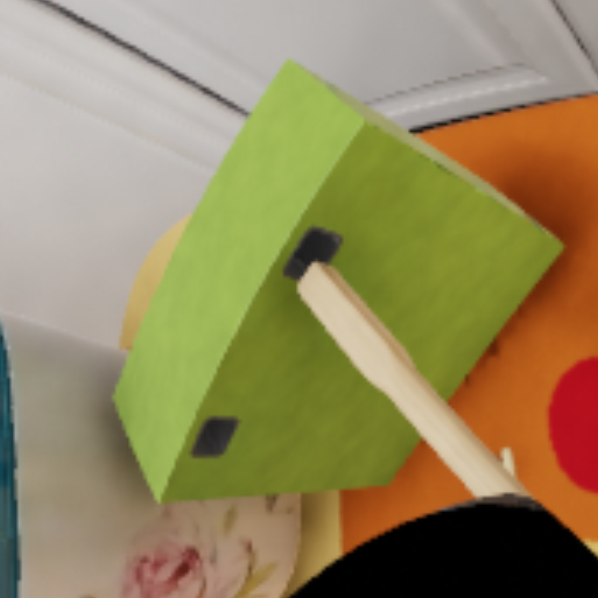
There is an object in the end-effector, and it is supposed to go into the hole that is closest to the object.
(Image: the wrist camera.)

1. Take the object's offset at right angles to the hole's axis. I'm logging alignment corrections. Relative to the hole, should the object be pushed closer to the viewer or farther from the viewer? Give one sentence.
It should be pushed farther from the viewer.
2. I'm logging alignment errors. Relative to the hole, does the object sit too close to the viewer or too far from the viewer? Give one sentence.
It sits too close to the viewer.
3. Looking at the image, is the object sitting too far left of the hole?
Yes
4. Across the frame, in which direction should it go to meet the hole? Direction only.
right
